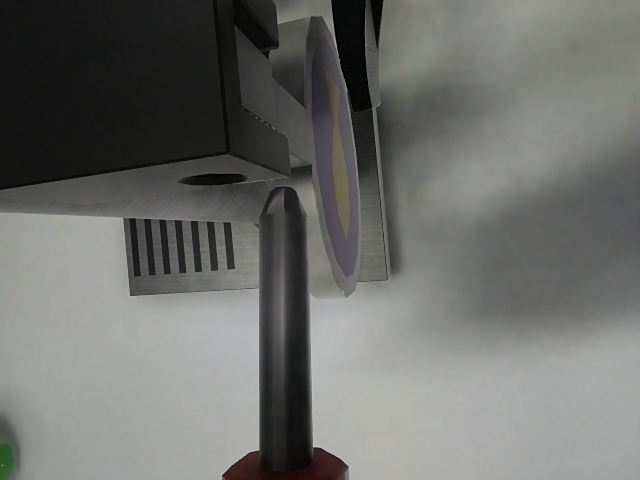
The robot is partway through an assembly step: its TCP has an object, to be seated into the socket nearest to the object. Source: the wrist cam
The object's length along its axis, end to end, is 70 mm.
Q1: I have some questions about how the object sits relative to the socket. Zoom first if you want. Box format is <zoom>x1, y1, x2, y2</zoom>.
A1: <zoom>50, 80, 410, 440</zoom>
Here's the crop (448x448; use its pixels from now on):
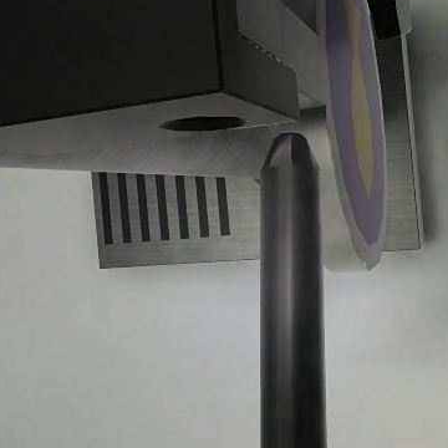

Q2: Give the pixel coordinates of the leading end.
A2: (290, 136)

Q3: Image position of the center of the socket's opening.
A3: (204, 121)

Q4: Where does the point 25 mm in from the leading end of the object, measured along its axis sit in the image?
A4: (293, 377)

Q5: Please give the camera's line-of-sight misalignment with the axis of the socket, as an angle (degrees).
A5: 80.3°

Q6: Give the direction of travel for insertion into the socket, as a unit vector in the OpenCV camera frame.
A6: [-0.09, -1.00, 0.00]

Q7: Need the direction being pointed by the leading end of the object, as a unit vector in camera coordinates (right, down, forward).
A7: [-0.03, -0.98, 0.17]

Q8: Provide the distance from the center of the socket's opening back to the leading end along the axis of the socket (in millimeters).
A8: 2.6 mm

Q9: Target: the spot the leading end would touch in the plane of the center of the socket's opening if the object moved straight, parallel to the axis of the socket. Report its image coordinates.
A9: (288, 112)

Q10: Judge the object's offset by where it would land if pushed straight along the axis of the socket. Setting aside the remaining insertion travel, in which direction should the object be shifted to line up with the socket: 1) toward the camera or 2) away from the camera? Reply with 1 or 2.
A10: 2

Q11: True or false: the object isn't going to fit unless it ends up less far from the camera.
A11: False

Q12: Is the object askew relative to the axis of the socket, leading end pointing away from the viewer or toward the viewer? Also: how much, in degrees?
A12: away, 9.2°

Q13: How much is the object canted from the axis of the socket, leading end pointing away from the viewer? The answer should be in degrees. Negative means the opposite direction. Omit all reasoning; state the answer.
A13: +9.2

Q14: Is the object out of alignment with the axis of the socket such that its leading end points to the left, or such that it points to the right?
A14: right

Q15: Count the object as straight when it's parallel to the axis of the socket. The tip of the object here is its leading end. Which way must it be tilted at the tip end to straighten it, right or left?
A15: left
